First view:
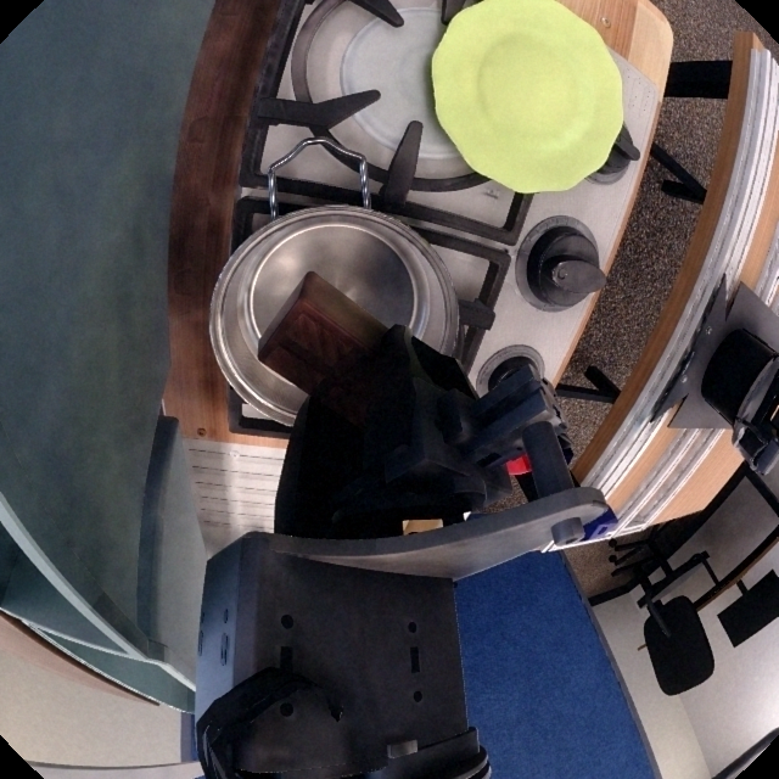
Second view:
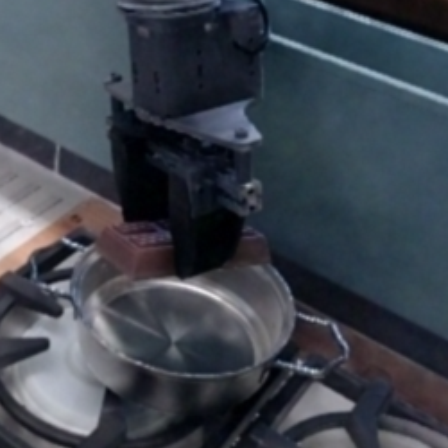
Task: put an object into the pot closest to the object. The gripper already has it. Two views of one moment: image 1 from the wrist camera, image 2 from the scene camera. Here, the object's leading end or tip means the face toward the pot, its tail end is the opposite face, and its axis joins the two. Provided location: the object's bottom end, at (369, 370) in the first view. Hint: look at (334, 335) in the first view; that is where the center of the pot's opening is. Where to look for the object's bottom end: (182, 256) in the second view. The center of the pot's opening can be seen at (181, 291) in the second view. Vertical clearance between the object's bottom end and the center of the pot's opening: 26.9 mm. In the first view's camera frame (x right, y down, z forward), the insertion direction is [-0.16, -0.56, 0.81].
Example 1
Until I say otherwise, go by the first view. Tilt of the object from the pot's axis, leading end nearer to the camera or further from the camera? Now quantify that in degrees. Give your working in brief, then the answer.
Leading end at (369, 370)
10 mm back along its center line: (364, 390)
If it were straight, that would be at (373, 387)
The difference has a component of 2.3 px further from the camera
At about 2.75 px/mm, that's 2.3 / 2.75 = 0.8 mm
Its tail end leans asin(0.8 / 10) = 5° that way, so its leading end points nearer to the camera
=> nearer, 5°

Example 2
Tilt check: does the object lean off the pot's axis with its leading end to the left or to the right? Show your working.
Leading end at (369, 370)
10 mm back along its center line: (364, 390)
If it were straight, that would be at (373, 387)
The difference has a component of 9.1 px to the left
At about 3.35 px/mm, that's 9.1 / 3.35 = 2.7 mm
Its tail end leans asin(2.7 / 10) = 16° that way, so its leading end points to the right
=> right
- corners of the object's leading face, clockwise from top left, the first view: (310, 267), (479, 400), (412, 445), (257, 341)
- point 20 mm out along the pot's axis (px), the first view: (336, 361)
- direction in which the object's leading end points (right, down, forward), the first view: [0.11, -0.65, 0.75]
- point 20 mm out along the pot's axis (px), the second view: (188, 255)
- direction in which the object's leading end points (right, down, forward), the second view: [-0.10, 0.98, 0.19]
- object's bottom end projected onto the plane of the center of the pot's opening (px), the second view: (173, 305)
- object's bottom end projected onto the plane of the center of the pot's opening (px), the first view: (361, 334)
